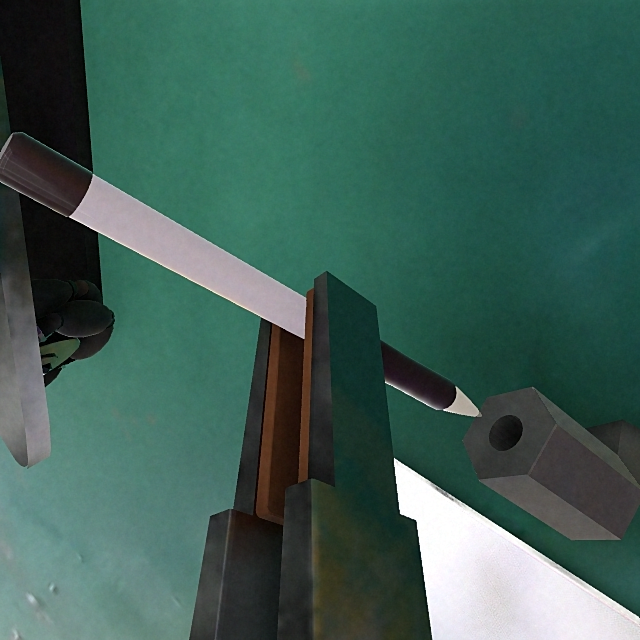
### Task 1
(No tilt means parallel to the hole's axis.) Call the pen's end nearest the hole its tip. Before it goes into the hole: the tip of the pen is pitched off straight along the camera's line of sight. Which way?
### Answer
Away from the lens

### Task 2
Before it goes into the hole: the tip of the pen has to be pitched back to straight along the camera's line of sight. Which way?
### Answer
Toward the lens

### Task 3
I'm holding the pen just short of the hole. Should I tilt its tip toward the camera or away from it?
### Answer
Toward the camera.

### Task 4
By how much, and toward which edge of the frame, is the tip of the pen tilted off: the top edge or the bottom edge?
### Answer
4° toward the top edge
